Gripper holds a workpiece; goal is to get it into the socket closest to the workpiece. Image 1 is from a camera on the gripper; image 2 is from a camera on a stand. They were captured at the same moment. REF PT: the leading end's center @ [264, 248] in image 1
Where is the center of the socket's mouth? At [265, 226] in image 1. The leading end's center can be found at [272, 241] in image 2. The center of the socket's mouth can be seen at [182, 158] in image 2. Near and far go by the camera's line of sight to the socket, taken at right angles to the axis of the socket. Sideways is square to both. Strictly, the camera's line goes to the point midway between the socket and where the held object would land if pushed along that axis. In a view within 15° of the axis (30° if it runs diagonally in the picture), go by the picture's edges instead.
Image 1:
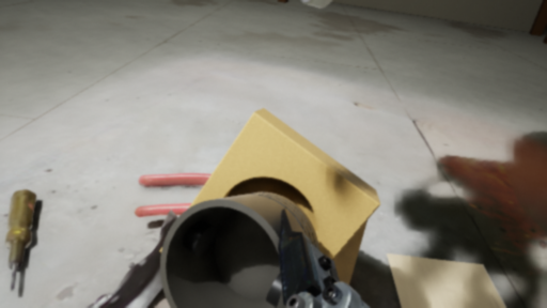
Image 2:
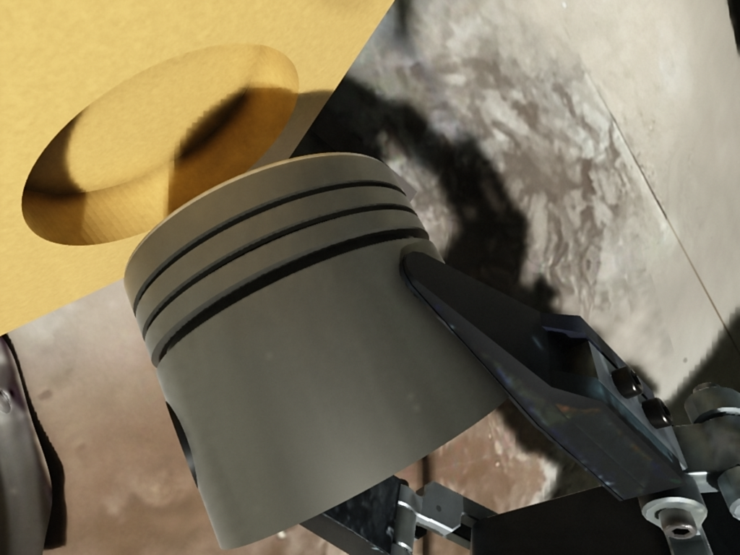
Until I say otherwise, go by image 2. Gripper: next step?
Swing the workpiece's rear end 11° right and 13° away from the camera, pivoting on its leading end. Move the workpiece 4.7 mm left and 1.6 mm towards the camera. Then push it straight in.

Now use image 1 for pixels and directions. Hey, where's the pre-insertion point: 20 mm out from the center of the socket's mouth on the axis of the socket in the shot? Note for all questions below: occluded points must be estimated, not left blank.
[258, 240]

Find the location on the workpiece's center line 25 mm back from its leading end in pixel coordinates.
[245, 258]

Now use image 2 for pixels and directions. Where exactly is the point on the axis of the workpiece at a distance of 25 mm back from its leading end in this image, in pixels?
[319, 342]

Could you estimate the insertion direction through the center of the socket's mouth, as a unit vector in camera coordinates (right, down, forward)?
[-0.60, -0.80, -0.01]

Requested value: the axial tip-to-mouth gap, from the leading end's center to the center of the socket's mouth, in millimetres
25.9

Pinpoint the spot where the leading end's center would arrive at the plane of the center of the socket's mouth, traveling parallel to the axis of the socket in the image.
[202, 149]

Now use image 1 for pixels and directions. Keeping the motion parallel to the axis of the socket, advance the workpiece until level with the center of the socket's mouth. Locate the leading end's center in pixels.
[273, 229]

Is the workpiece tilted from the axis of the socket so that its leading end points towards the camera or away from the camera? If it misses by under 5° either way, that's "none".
Away

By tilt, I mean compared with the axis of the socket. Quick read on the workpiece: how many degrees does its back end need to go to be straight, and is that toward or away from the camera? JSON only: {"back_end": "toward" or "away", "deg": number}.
{"back_end": "away", "deg": 7}
